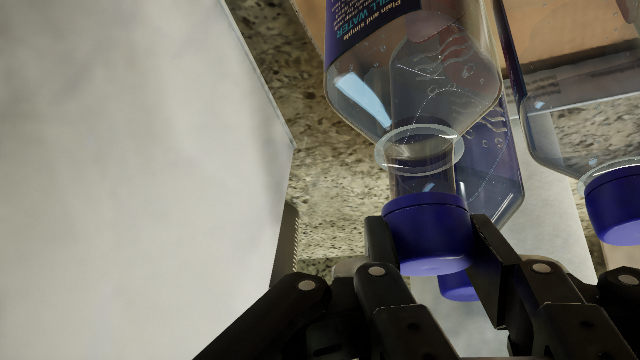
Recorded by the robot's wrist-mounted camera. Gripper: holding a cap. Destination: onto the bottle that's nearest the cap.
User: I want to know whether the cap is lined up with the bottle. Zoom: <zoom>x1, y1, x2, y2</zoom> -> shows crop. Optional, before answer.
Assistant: <zoom>350, 160, 490, 300</zoom>
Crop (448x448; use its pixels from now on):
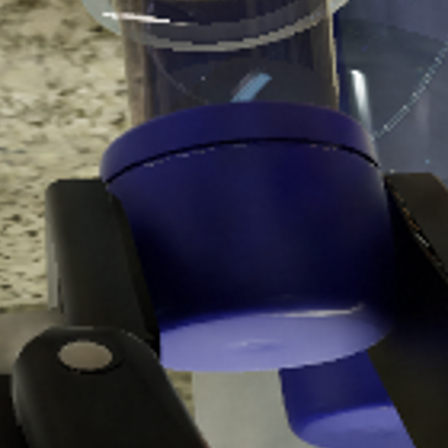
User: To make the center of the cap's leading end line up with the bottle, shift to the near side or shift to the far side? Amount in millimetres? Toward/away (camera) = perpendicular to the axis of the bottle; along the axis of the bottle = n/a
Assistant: 0 mm
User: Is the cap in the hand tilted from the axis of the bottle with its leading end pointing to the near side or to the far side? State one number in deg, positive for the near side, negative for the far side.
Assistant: 8
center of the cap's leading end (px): (231, 148)
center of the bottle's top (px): (233, 112)
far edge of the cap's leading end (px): (235, 190)
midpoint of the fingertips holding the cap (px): (234, 254)
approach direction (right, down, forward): [0.03, -0.86, 0.52]
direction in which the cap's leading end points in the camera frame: [-0.02, -0.91, 0.41]
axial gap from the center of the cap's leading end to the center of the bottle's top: 5 mm
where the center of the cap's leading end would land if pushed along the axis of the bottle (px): (228, 111)
